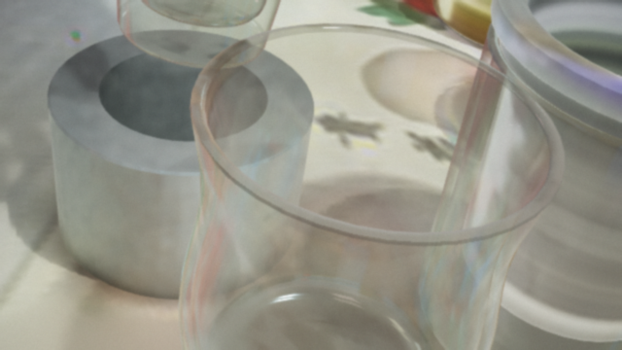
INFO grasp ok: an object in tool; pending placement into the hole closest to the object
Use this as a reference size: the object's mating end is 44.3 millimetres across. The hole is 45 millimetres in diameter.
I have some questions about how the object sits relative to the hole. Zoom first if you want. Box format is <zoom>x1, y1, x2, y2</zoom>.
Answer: <zoom>60, 0, 340, 280</zoom>
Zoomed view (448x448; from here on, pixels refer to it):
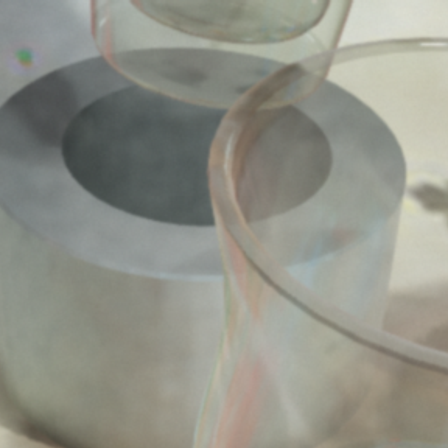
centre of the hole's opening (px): (199, 147)
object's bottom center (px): (211, 52)
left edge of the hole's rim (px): (62, 139)
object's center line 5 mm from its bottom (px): (216, 24)
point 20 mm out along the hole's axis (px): (203, 40)
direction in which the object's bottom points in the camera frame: [-0.23, 0.78, 0.58]
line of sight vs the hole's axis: 57 degrees
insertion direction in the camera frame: [-0.13, 0.78, 0.61]
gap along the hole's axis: 17.0 mm
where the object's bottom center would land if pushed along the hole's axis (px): (207, 141)
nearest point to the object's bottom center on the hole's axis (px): (203, 57)

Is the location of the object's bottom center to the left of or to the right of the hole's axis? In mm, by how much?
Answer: 1.3 mm right

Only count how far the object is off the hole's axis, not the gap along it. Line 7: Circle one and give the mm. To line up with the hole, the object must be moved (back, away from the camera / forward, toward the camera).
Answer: Forward, toward the camera, 2.0 mm

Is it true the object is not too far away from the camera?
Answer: No
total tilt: 6 degrees
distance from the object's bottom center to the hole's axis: 2.4 mm
